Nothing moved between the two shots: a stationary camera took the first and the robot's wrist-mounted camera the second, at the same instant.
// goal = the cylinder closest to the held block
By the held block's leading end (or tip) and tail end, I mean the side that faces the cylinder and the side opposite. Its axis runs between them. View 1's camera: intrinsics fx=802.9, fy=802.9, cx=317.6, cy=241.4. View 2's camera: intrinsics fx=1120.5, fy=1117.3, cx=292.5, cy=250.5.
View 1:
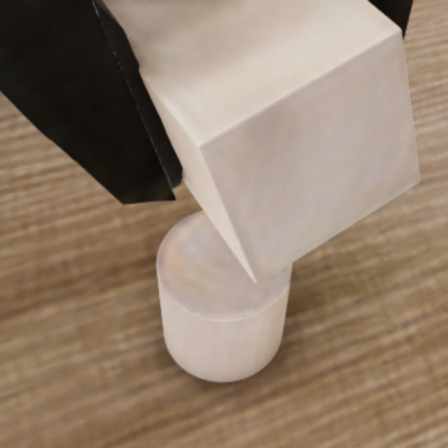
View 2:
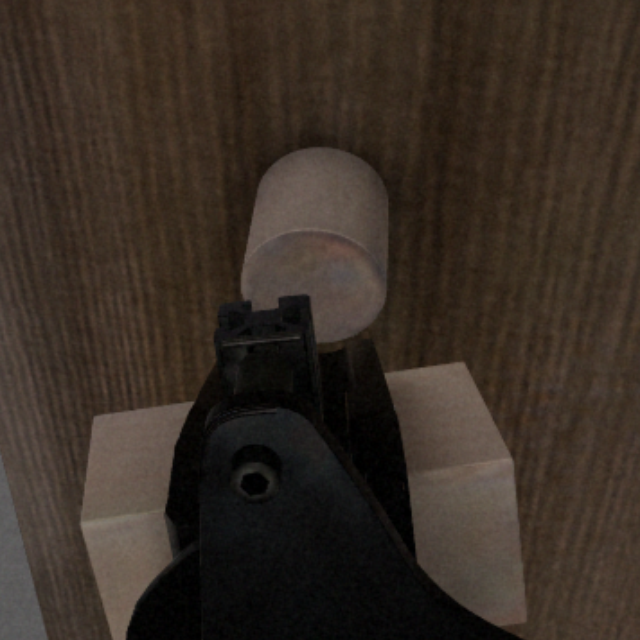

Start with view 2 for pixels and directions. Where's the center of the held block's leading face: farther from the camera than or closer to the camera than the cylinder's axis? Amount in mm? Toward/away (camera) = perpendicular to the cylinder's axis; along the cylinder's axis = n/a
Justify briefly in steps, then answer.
View 2: leading end at (293, 462), cylinder at (313, 289)
View 1: leading end at (246, 121), cylinder at (225, 260)
Let g be the gap along the axis, d the offset away from view 2's camera, and s the offset to the right in view 2
s ≈ -0.3 mm
In view 2 it looks 29.3 mm out along the axis: 0.63 g + 0.78 d = 29.3
In view 1 it looks 3.2 mm across the axis (right is positive): 0.96 d - 0.3 s = 3.2
Solving: g = 42.5 mm, d = 3.2 mm
Answer: Farther, 3.2 mm

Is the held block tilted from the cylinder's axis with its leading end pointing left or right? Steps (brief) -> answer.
Leading end at (293, 462)
10 mm back along its center line: (297, 498)
If it were straight, that would be at (288, 509)
The difference has a component of 8.4 px right
At about 6.25 px/mm, that's 8.4 / 6.25 = 1.3 mm
Its tail end leans asin(1.3 / 10) = 7° that way, so its leading end points left
Answer: Left

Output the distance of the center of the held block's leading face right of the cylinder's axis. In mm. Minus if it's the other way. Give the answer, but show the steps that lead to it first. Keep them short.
Leading end at (293, 462), cylinder at (313, 289)
Gap along the axis ≈ 42.8 mm
Pushed straight on, it lands at (310, 302)
Its miss has a component of 1.3 px left
Scale that way ≈ 5.07 px/mm
Offset = 1.3 / 5.07 = 0.3 mm
Answer: -0.3

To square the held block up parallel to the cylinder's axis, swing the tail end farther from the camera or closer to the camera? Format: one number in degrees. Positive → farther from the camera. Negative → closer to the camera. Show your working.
Leading end at (293, 462)
10 mm back along its center line: (297, 498)
If it were straight, that would be at (288, 509)
The difference has a component of 10.1 px closer to the camera
At about 4.15 px/mm, that's 10.1 / 4.15 = 2.4 mm
Its tail end leans asin(2.4 / 10) = 14° that way, so its leading end points farther from the camera
Answer: +14
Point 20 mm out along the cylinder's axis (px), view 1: (226, 204)
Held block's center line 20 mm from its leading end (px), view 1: (214, 27)
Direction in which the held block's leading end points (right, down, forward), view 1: [0.17, 0.59, 0.79]
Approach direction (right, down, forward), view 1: [-0.11, 0.56, 0.82]
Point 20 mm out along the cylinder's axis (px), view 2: (305, 357)
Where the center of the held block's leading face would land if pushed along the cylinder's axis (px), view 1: (240, 257)

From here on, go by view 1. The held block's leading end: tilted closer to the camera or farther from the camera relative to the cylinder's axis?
Closer

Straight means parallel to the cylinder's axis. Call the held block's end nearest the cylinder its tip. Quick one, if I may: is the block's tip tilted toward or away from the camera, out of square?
Toward
